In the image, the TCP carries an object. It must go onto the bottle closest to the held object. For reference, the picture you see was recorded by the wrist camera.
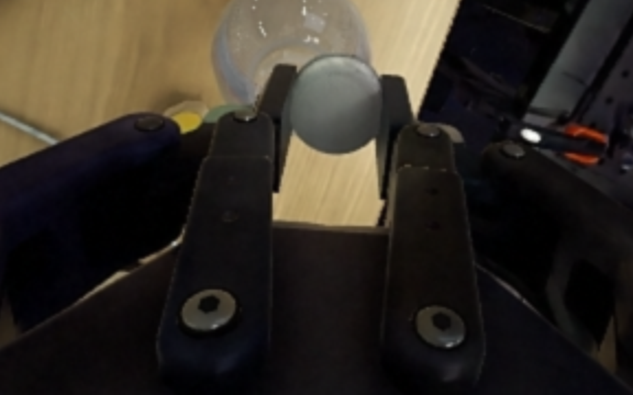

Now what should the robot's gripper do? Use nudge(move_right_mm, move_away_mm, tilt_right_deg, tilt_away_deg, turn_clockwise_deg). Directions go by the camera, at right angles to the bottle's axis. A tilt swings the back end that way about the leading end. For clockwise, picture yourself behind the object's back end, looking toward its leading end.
nudge(-13.2, -1.5, 5, 0, 0)
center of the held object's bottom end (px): [337, 97]
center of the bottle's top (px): [293, 92]
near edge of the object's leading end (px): [332, 52]
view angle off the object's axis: 19°
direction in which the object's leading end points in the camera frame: [-0.07, -0.31, 0.95]
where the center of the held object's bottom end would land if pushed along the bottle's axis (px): [335, 91]
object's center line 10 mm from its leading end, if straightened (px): [340, 108]
